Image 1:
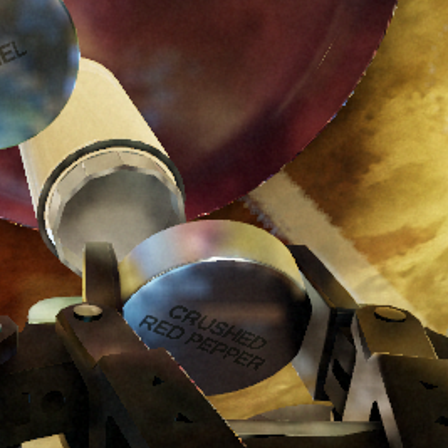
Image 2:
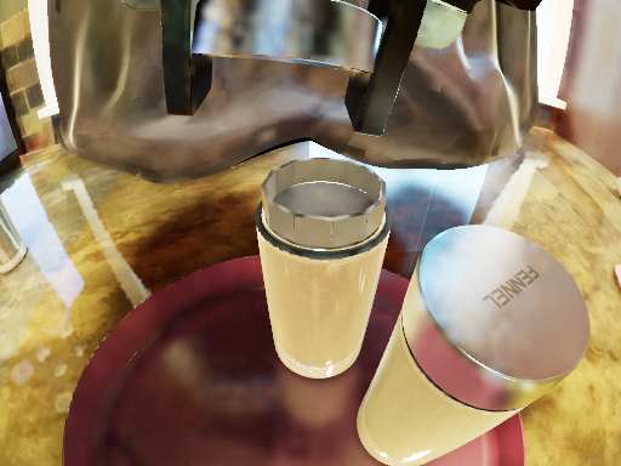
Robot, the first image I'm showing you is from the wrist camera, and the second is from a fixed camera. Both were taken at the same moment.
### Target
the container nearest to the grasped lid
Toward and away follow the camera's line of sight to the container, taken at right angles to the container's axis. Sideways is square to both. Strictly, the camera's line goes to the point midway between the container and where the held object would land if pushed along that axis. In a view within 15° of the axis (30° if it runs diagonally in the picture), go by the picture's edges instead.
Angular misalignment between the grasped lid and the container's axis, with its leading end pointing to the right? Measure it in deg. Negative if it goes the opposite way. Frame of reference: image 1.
+10.9

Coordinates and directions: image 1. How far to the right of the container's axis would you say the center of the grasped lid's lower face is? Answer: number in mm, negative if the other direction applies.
+11.0

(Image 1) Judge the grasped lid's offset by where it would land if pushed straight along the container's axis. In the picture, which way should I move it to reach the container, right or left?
left

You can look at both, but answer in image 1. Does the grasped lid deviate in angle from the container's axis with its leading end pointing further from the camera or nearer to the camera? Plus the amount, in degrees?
nearer, 2.8°

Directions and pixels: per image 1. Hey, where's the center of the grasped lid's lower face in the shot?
[202, 294]

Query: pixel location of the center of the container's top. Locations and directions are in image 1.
[119, 227]

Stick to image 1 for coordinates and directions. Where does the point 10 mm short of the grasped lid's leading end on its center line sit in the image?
[209, 326]

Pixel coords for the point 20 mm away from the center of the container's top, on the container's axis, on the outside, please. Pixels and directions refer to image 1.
[137, 268]

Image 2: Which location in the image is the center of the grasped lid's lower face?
[282, 60]

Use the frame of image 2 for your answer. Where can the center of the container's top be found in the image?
[324, 183]

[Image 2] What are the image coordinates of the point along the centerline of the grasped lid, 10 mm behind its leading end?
[288, 20]

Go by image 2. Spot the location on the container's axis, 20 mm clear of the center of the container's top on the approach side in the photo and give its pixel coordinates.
[326, 118]

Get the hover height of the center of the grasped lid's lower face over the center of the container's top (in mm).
36.1 mm

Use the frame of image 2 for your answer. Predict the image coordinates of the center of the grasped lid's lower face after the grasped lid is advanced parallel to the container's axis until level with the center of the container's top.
[287, 187]

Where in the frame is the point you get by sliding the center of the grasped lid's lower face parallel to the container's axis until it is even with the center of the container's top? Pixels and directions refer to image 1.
[160, 218]

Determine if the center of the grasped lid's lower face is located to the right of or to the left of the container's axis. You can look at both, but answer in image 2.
left
